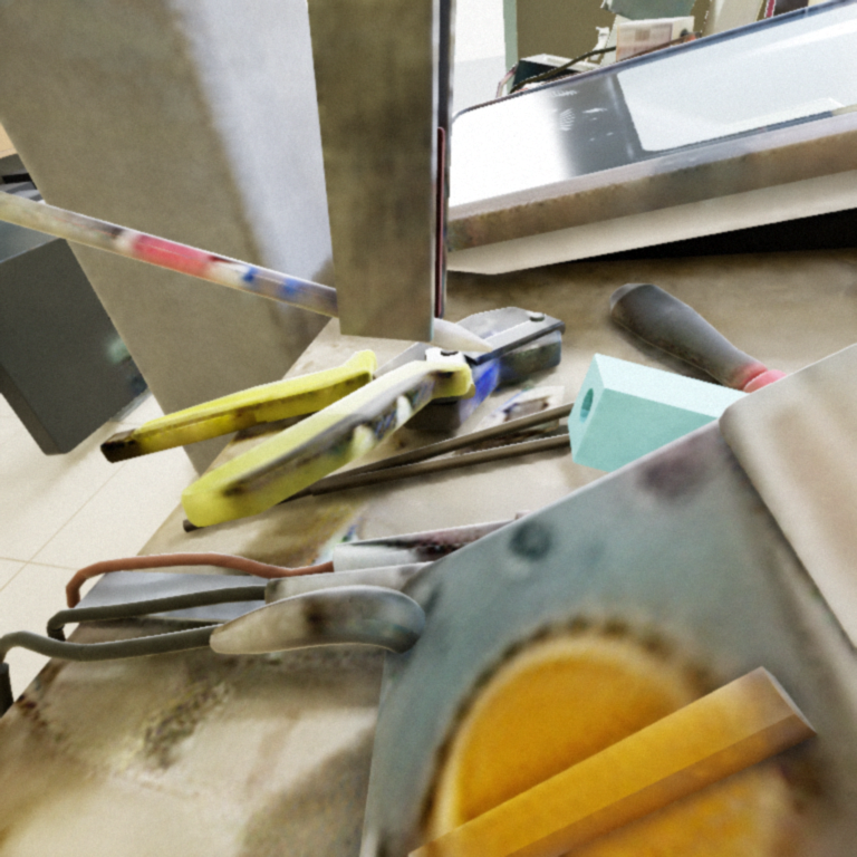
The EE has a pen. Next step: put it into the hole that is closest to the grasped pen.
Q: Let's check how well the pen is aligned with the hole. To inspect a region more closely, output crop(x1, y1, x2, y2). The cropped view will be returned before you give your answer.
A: crop(350, 250, 620, 520)
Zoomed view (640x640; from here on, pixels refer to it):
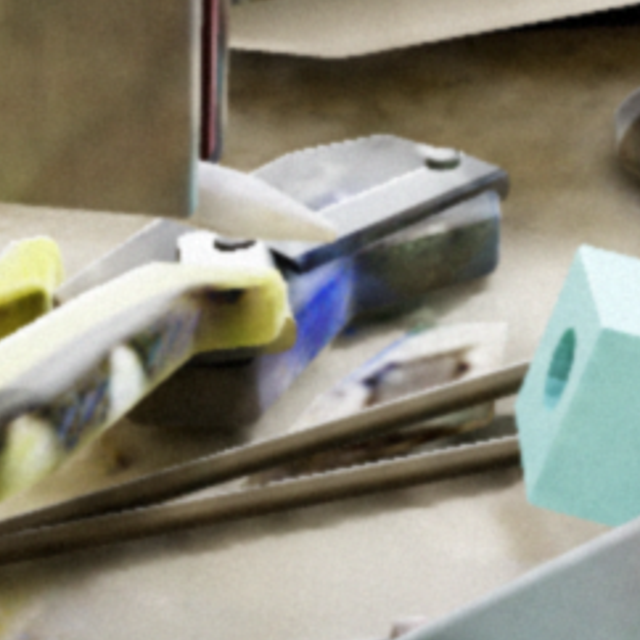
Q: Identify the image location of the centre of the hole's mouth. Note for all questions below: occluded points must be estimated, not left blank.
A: (559, 369)
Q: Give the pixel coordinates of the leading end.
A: (337, 235)
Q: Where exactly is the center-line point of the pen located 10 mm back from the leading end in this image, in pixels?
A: (247, 208)
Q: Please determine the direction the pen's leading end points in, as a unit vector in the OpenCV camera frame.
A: [0.96, 0.28, -0.02]
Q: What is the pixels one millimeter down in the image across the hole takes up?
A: 9.4
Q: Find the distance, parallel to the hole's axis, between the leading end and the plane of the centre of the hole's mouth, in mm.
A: 26.7 mm
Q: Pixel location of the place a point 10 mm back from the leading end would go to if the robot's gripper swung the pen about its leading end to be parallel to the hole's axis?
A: (246, 211)
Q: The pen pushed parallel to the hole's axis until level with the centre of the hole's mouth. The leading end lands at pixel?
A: (582, 300)
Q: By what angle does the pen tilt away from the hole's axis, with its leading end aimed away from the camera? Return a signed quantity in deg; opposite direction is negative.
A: 0.4
